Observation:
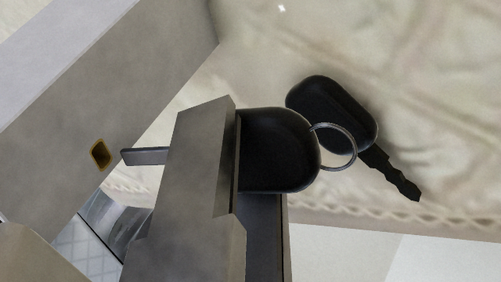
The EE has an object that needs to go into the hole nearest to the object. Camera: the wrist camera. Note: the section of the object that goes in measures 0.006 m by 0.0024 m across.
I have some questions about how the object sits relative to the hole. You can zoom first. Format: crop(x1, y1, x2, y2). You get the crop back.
crop(90, 110, 200, 220)
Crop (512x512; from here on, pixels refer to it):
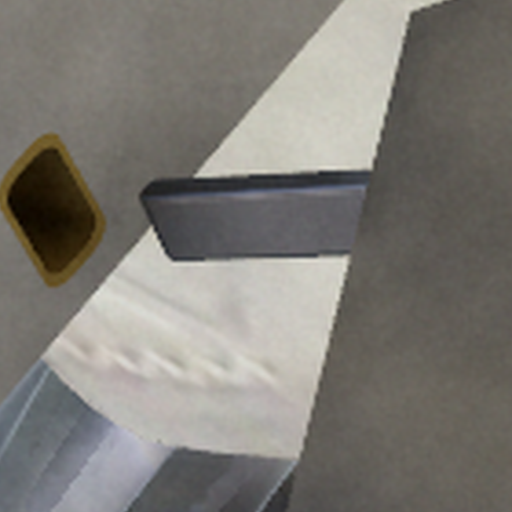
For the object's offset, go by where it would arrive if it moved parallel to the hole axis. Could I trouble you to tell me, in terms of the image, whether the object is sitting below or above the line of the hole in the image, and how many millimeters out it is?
Above, 2 mm
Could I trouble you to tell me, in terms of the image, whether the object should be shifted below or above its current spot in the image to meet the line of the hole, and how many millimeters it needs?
Below, 2 mm
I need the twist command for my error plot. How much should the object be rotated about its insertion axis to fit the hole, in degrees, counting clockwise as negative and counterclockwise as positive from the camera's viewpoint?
13°
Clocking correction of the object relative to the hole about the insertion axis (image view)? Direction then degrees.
CCW 13 deg
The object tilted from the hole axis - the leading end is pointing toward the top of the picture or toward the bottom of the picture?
Down
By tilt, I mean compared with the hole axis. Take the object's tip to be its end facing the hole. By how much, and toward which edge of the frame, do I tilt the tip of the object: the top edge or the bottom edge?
16° toward the top edge
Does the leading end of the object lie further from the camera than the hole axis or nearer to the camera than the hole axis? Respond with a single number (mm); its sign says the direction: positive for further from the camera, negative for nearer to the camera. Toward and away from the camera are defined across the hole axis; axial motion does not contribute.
5
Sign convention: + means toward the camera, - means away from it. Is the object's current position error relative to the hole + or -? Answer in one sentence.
The error is -.
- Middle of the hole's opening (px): (52, 211)
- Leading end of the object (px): (157, 221)
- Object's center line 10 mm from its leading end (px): (274, 216)
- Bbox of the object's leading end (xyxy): [134, 180, 181, 262]
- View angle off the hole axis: 48 deg
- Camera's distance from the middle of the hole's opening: 18.1 cm
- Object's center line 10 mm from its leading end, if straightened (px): (270, 256)
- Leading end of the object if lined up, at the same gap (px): (99, 226)
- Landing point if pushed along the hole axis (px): (111, 206)
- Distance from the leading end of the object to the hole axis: 6 mm
